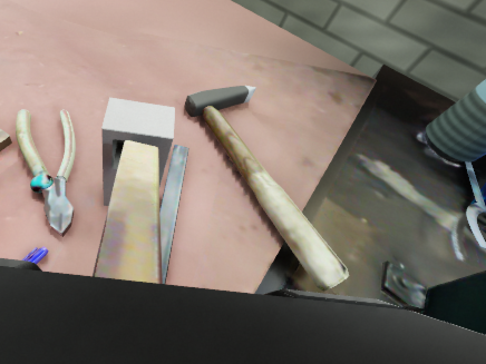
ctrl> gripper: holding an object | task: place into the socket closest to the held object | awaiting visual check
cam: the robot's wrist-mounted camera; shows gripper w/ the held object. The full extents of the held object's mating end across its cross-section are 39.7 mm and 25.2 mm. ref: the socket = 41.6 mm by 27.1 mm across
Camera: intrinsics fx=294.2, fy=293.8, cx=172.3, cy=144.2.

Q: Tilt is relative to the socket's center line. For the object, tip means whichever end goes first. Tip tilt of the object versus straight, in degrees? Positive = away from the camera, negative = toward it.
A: +29°
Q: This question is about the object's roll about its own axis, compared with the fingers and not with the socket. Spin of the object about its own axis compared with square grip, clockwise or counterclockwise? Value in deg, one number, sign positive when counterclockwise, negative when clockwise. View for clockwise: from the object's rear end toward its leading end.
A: -3
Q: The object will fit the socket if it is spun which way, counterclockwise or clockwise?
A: counterclockwise
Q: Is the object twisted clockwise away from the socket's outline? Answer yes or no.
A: Yes
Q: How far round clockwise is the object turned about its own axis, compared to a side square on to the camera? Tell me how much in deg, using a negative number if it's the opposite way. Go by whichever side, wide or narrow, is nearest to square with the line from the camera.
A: 7
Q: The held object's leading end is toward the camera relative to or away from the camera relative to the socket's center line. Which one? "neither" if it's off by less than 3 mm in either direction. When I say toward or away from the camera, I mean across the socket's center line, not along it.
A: toward
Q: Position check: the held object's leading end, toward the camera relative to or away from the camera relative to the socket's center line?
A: toward
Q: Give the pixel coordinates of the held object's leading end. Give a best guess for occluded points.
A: [136, 166]
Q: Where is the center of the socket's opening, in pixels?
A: [128, 157]
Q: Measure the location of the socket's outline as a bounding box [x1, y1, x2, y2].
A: [111, 139, 147, 172]
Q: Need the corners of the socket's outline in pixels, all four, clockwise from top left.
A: [112, 139], [147, 143], [142, 172], [111, 168]
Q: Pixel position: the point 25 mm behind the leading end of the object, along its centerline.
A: [134, 183]
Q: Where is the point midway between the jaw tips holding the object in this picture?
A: [117, 346]
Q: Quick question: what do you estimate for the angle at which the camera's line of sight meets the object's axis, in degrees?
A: 28
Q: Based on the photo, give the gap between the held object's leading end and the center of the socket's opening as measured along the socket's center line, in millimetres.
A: 19.4
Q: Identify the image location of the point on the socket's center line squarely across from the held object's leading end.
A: [125, 176]
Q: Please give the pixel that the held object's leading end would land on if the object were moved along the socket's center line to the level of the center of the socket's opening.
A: [139, 145]
